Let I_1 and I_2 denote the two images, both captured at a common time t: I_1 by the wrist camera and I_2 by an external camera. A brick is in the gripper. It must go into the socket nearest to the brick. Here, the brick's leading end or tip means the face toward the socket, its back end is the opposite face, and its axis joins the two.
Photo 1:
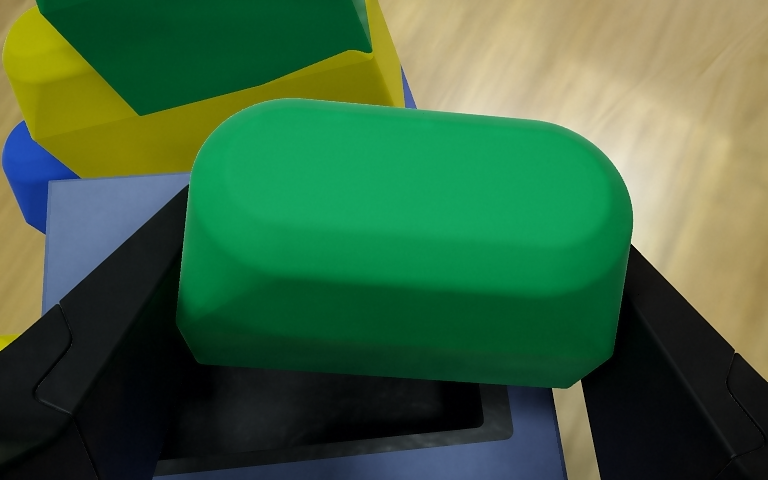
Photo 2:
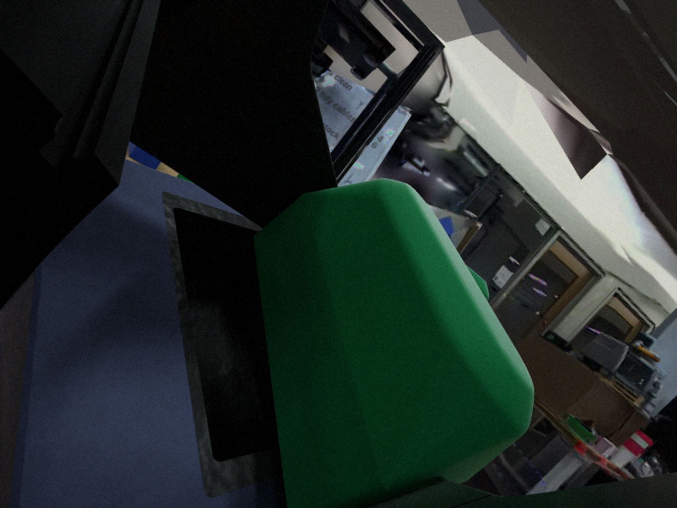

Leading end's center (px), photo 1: [390, 289]
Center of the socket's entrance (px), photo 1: [299, 354]
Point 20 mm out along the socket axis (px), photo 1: [294, 332]
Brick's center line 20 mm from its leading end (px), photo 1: [403, 241]
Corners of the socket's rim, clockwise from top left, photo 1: [120, 283], [460, 256], [485, 427], [116, 464]
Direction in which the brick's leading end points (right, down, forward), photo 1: [-0.09, 0.43, 0.90]
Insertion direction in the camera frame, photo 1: [-0.07, 0.32, 0.94]
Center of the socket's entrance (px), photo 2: [249, 313]
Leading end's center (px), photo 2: [315, 356]
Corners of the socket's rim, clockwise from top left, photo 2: [172, 206], [267, 234], [334, 432], [213, 463]
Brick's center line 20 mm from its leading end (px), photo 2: [381, 316]
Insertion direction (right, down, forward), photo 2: [-0.67, 0.60, 0.44]
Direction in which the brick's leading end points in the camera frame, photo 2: [-0.75, 0.55, 0.37]
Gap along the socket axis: 9.1 mm
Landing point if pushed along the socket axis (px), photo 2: [292, 373]
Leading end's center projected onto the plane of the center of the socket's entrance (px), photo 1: [386, 301]

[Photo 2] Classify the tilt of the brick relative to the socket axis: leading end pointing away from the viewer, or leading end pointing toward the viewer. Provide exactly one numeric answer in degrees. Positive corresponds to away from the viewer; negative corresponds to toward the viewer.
-5

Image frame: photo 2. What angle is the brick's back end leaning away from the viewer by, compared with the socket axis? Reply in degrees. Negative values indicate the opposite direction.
+5

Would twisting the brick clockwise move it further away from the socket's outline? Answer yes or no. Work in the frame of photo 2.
Yes

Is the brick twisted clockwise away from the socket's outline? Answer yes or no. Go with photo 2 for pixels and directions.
Yes

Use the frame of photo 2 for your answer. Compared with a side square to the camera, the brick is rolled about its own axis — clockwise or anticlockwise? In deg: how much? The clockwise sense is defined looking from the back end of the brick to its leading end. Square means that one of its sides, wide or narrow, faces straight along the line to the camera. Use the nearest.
29° clockwise

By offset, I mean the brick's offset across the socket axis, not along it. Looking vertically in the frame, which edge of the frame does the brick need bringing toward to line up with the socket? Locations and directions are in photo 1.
The bottom edge

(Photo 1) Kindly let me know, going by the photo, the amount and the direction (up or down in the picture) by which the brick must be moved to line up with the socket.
Down, 10.2 mm
